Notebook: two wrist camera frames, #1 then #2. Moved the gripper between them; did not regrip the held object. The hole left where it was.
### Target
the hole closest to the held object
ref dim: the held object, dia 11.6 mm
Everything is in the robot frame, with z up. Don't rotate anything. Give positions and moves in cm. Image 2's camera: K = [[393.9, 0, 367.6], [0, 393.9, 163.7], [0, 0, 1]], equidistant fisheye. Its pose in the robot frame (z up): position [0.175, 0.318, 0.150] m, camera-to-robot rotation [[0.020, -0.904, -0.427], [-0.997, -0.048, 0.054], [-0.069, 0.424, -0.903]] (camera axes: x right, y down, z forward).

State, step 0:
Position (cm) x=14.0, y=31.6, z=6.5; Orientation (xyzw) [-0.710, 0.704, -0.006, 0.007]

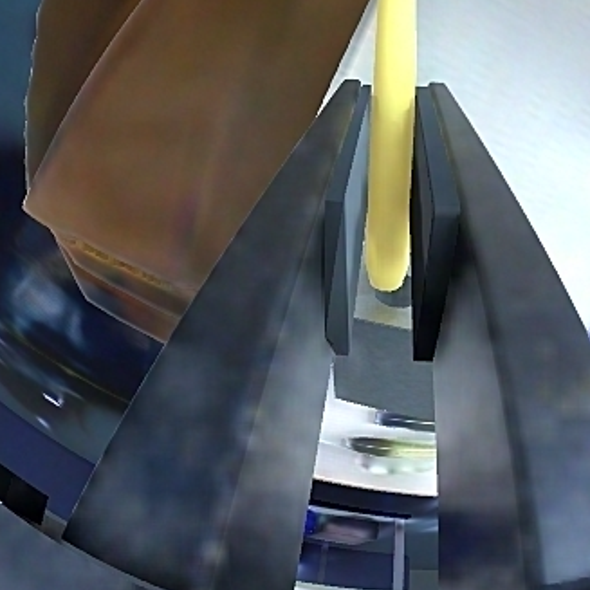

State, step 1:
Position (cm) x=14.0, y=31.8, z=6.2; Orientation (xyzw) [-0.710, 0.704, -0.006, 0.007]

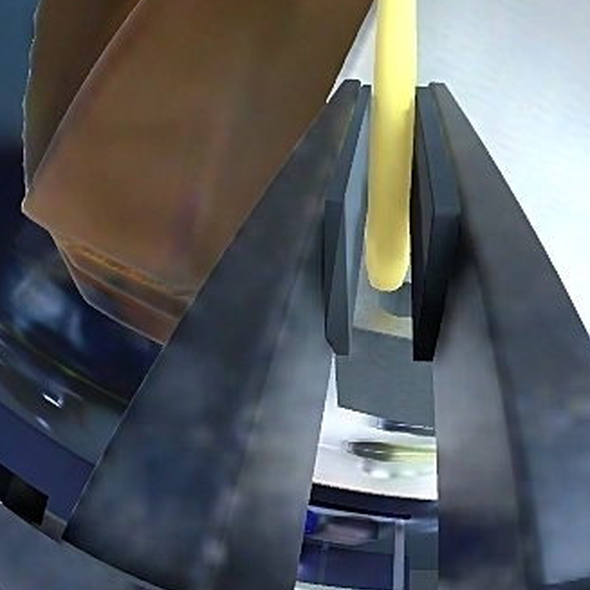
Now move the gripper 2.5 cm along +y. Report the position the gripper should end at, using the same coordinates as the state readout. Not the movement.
x=14.0, y=34.3, z=6.2
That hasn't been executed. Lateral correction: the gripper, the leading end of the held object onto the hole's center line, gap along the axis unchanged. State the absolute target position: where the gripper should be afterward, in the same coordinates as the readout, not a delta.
x=14.0, y=31.3, z=6.4
